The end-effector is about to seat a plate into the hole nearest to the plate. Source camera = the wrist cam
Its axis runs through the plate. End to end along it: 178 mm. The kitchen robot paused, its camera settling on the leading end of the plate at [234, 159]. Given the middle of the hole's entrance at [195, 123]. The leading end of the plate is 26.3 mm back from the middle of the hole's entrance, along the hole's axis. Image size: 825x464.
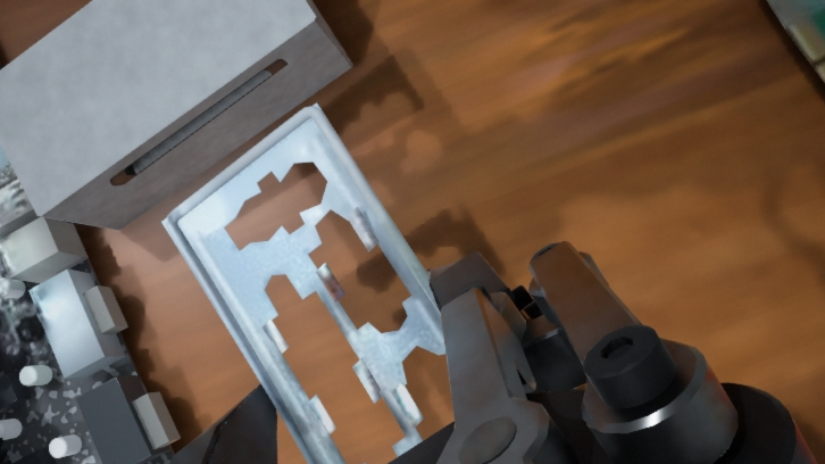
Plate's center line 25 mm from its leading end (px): [286, 240]
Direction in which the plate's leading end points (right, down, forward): [-0.55, -0.82, 0.17]
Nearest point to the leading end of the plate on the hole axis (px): [238, 197]
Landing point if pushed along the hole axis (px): [186, 77]
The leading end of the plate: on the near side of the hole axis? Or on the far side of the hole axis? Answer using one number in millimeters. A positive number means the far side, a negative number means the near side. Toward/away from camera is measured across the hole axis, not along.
-25.0
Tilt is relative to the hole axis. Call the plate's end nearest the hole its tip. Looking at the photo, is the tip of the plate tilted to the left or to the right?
To the left.
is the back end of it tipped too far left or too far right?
right
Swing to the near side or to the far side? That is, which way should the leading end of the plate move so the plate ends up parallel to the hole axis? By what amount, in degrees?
0 degrees
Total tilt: 2 degrees
